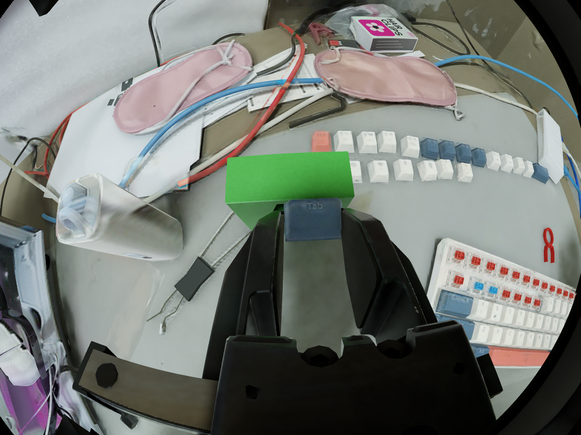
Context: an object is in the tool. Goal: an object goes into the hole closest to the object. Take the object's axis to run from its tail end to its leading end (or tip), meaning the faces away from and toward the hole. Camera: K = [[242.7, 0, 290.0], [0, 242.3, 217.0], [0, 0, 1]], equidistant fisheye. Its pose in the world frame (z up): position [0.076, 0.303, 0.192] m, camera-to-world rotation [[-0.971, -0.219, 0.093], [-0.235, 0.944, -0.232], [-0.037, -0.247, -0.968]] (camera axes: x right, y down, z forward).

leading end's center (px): (313, 199)
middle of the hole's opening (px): (302, 206)
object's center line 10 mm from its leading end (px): (315, 221)
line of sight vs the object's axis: 75 deg
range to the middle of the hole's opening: 12.4 cm
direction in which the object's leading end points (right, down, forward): [-0.04, -0.98, 0.19]
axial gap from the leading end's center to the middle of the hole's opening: 1 mm
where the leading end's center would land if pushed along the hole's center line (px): (313, 197)
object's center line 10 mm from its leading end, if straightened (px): (315, 220)
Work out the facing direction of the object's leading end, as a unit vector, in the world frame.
[0.27, -0.96, 0.06]
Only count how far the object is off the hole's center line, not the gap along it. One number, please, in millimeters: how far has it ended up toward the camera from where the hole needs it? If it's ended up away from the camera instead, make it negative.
+13 mm
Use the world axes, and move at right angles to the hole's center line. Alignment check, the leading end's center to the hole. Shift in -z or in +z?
-z
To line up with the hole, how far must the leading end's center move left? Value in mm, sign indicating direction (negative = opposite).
+6
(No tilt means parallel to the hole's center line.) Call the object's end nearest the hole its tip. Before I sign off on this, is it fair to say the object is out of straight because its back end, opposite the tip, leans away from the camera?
Yes
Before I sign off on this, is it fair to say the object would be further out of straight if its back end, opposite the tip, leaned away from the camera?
Yes
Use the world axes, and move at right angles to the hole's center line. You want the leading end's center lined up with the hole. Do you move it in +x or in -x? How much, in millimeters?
5 mm +x
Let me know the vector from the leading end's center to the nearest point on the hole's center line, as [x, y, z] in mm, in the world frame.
[4.9, 1.4, -13.8]
